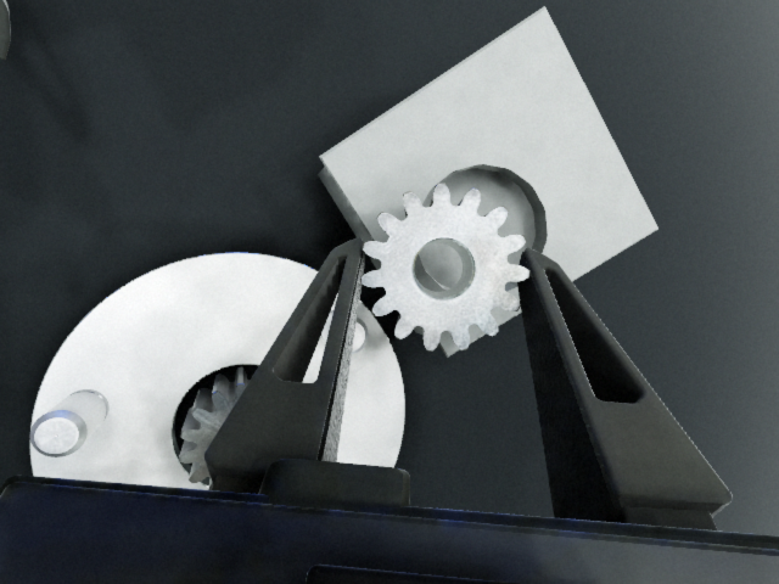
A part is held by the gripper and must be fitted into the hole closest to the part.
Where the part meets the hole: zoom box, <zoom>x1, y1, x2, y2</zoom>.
<zoom>230, 80, 670, 520</zoom>
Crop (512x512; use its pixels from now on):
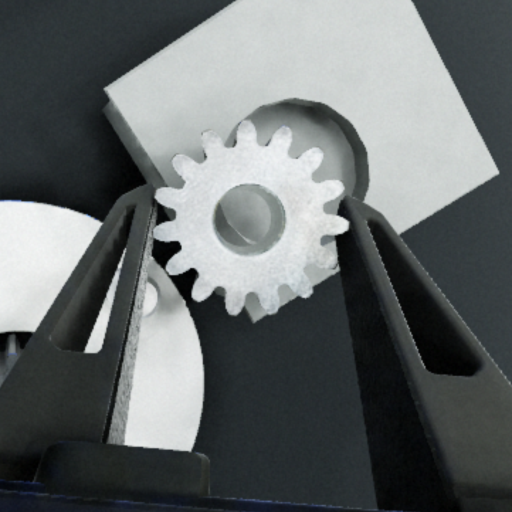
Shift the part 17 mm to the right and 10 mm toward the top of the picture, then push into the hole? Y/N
No. Swing the part's back end 5 degrees to the right and 6 degrees toward the bottom of the picture, pivoting on its leading end. Then make that move, and push it straight in.
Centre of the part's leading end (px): (242, 218)
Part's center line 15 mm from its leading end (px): (246, 219)
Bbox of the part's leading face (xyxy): [163, 137, 323, 296]
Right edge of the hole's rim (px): (369, 178)
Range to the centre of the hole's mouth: 15.1 cm
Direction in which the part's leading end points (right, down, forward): [0.06, -0.07, 1.00]
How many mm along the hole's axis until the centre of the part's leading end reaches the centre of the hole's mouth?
Can't tell exactly when looking along the axis: probably 13 to 29 mm. A look from the side would settle it.
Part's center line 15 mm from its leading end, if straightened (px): (251, 225)
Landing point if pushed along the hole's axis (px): (234, 211)
